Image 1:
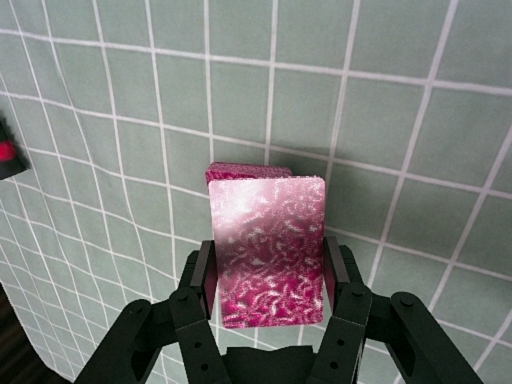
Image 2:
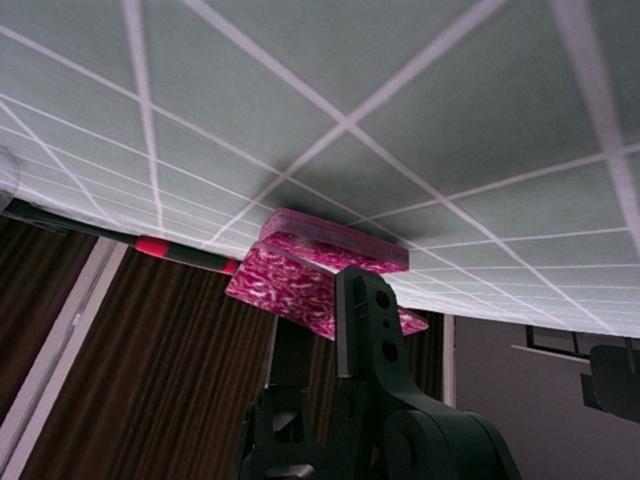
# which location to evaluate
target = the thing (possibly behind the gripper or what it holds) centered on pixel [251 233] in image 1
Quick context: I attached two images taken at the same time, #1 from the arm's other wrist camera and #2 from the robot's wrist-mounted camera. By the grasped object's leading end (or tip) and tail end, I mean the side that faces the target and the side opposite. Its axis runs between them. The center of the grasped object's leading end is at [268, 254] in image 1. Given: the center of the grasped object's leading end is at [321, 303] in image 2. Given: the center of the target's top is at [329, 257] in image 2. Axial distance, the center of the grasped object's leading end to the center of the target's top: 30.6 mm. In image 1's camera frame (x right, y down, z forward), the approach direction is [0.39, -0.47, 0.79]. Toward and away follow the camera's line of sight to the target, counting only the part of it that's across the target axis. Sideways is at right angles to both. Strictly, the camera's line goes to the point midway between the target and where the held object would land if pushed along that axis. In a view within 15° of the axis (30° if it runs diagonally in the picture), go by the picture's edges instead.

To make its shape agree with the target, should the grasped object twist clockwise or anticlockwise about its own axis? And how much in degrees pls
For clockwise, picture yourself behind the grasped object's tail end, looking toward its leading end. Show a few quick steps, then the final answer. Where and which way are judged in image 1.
Across its leading end, its midline runs from [216, 256] to [322, 252]
Matched to the target, that would run from [216, 255] to [322, 253]
So it's rolled about 1° anticlockwise
Answer: 1° clockwise
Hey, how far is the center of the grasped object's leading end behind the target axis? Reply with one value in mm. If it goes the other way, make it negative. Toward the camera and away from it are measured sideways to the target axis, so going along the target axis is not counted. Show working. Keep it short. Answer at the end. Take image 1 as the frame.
Image 1: leading end at [268, 254], target at [251, 233]
Image 2: leading end at [321, 303], target at [329, 257]
Let g be the gap along the axis, d the offset away from image 1's camera, and s the offset to the right in image 1
s ≈ 15.5 mm
In image 1 it looks 3.8 mm out along the axis: 0.69 g + 0.72 d - 0.04 s = 3.8
In image 2 it looks 23.7 mm out along the axis: 0.98 g + 0.19 d - 0.12 s = 23.7
Solving: g = 30.6 mm, d = -23.2 mm
Answer: -23.2
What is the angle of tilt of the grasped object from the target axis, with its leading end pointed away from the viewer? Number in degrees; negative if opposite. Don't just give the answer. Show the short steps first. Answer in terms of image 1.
Leading end at [268, 254]
10 mm back along its center line: [268, 263]
If it were straight, that would be at [262, 266]
The difference has a component of 4.6 px toward the viewer
At about 1.33 px/mm, that's 4.6 / 1.33 = 3.5 mm
Its tail end leans asin(3.5 / 10) = 20° that way, so its leading end points away from the viewer
Answer: +20
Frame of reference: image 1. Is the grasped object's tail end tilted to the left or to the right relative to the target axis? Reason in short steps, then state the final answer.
Leading end at [268, 254]
10 mm back along its center line: [268, 263]
If it were straight, that would be at [262, 266]
The difference has a component of 4.3 px to the right
At about 1.93 px/mm, that's 4.3 / 1.93 = 2.2 mm
Its tail end leans asin(2.2 / 10) = 13° that way, so its leading end points to the left
Answer: Right
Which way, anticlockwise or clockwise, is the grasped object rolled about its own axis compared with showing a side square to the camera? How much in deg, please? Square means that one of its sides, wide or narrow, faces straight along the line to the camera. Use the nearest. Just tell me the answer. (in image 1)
3° anticlockwise
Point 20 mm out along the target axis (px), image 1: [238, 251]
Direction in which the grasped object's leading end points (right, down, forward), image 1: [0.04, -0.30, 0.95]
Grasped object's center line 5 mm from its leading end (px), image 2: [319, 312]
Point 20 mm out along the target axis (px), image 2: [323, 287]
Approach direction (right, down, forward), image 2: [0.20, -0.94, 0.29]
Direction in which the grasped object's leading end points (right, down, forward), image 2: [0.19, -0.73, 0.65]
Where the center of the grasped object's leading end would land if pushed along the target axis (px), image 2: [332, 246]
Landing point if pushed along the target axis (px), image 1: [286, 224]
